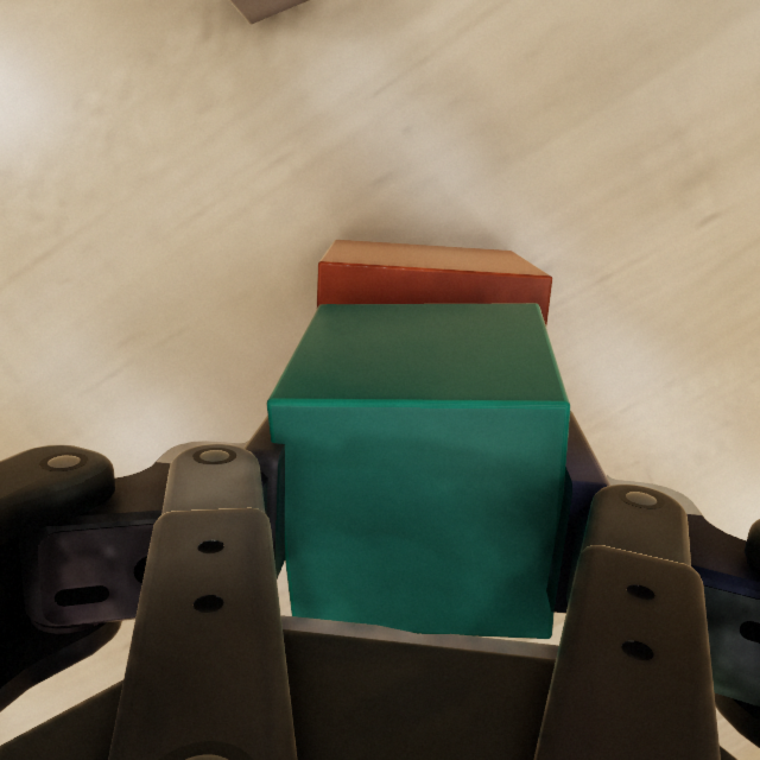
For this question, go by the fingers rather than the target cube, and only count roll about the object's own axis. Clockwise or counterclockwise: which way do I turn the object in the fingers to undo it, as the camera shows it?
clockwise

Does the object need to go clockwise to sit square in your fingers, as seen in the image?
Yes

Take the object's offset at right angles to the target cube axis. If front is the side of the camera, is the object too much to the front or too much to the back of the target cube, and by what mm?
Too much to the back, 3 mm.

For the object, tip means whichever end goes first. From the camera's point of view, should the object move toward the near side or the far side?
Toward the near side.

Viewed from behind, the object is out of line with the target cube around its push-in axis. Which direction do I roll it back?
Clockwise

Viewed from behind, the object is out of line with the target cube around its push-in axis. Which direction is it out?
Counterclockwise

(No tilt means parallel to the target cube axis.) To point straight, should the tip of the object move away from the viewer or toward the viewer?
away

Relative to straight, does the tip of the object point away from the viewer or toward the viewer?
toward

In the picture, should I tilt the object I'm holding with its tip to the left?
Yes
